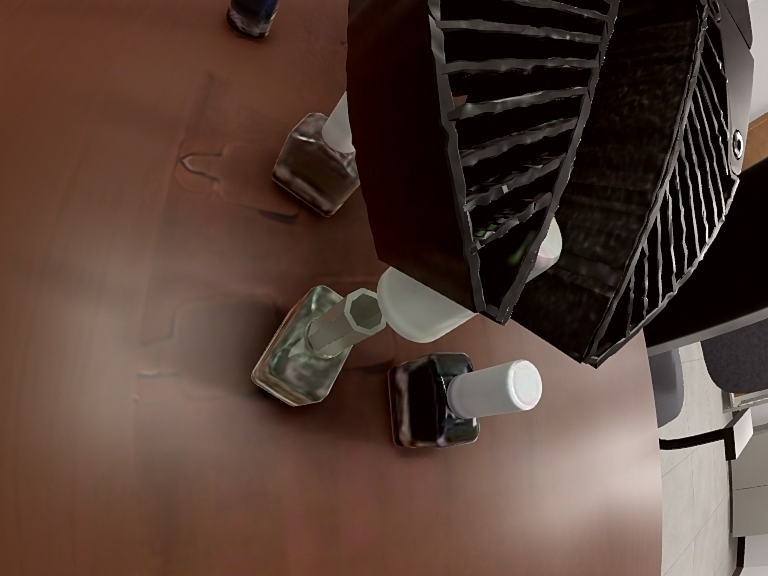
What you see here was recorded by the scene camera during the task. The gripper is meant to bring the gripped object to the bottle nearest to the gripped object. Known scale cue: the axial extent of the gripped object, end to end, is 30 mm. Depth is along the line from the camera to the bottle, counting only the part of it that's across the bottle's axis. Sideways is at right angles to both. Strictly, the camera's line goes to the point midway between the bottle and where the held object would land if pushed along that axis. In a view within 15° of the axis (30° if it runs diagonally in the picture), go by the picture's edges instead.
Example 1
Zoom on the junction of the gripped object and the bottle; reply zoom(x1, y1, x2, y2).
zoom(280, 230, 480, 430)
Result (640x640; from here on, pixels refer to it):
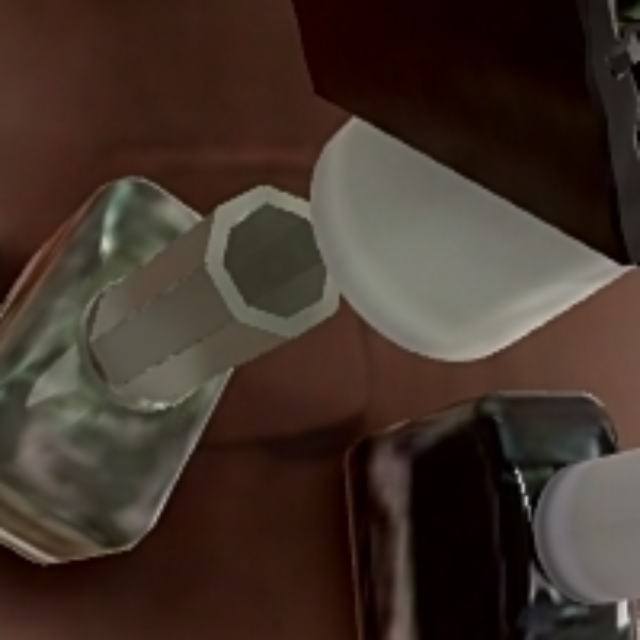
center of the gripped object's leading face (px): (429, 232)
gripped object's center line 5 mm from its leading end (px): (477, 196)
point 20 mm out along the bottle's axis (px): (418, 172)
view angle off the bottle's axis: 32°
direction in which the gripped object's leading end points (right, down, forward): [-0.49, 0.44, 0.75]
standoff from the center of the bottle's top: 23.4 mm
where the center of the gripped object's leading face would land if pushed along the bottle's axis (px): (258, 326)

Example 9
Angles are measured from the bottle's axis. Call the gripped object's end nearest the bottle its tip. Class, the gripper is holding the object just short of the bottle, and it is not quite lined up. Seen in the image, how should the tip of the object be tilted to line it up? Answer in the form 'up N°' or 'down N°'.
up 6°

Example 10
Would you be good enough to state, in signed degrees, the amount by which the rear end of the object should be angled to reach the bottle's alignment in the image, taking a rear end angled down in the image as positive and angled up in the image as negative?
+6°

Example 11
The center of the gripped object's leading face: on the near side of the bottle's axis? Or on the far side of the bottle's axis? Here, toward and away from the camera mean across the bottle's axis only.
near side

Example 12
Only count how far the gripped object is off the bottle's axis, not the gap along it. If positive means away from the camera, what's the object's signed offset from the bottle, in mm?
-4.4 mm

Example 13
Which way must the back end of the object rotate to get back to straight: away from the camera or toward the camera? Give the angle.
Toward the camera, 4°

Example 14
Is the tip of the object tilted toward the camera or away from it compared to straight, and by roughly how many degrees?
Toward the camera, 4°
